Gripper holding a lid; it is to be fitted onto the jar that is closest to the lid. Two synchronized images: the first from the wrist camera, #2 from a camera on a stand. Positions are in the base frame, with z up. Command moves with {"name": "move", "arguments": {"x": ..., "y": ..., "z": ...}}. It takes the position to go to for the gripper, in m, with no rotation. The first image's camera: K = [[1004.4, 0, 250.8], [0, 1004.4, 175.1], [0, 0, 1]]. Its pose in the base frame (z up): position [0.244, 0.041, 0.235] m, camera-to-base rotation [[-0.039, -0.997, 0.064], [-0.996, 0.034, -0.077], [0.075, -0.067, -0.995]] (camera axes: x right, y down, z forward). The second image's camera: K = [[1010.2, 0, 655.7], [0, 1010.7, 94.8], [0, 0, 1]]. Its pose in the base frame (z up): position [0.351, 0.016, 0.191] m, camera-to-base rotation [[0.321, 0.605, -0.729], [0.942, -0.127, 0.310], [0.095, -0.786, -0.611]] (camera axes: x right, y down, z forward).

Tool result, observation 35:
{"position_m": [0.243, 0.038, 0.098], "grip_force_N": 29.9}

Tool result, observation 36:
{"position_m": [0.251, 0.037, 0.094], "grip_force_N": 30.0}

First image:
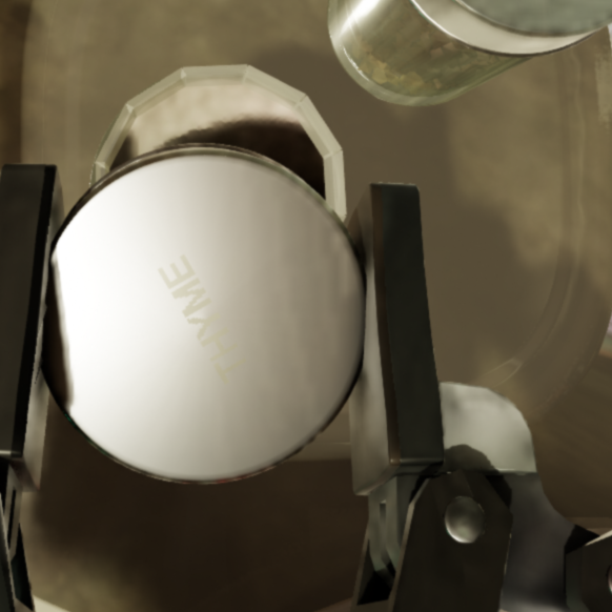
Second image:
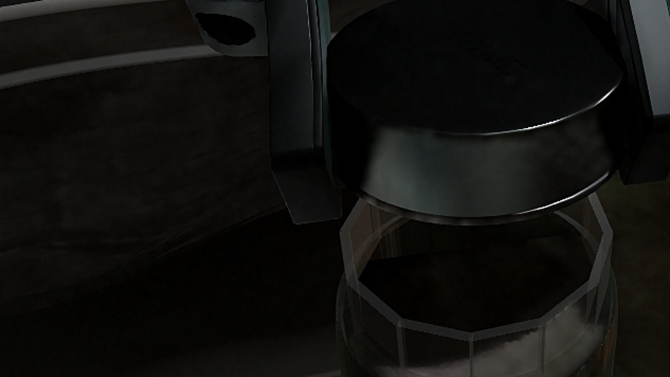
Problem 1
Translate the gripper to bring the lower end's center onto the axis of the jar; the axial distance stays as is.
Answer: {"name": "move", "arguments": {"x": 0.267, "y": 0.033, "z": 0.094}}
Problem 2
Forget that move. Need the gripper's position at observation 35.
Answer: [0.243, 0.038, 0.098]
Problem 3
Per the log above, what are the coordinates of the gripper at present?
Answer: [0.251, 0.037, 0.094]
